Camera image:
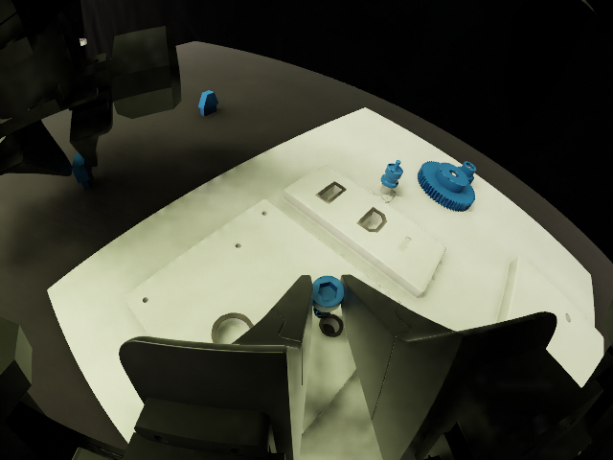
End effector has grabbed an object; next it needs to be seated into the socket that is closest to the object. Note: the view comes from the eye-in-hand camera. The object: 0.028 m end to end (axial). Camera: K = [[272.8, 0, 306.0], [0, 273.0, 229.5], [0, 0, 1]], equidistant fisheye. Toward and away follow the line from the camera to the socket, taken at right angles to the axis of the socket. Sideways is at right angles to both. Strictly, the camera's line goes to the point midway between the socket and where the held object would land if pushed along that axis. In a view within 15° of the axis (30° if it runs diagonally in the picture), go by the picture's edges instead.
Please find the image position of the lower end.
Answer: x=321, y=310
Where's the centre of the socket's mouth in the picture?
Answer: x=331, y=325
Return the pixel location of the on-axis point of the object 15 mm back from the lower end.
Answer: x=324, y=300
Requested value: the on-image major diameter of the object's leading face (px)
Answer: 18
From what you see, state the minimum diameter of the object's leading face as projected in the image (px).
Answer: 17
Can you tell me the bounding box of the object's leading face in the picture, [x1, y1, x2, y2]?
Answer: [313, 301, 330, 318]
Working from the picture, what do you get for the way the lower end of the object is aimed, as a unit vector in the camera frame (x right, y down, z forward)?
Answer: [-0.03, 0.53, 0.85]
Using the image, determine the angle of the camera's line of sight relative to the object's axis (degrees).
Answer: 16
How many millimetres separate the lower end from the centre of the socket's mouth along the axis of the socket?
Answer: 12.3 mm
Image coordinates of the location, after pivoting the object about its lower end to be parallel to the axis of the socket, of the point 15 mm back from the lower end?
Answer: x=329, y=296
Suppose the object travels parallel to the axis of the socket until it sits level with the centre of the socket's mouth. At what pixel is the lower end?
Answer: x=316, y=319
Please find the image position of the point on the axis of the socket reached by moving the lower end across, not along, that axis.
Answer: x=337, y=316
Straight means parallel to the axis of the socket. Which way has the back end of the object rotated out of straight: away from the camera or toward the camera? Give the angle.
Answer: Toward the camera, 10°
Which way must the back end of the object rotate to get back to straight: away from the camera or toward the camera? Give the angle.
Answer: Away from the camera, 10°
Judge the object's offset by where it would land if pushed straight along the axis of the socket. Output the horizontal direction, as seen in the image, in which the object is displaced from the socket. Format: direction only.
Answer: left
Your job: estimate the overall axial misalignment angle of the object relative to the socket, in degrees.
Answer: 11
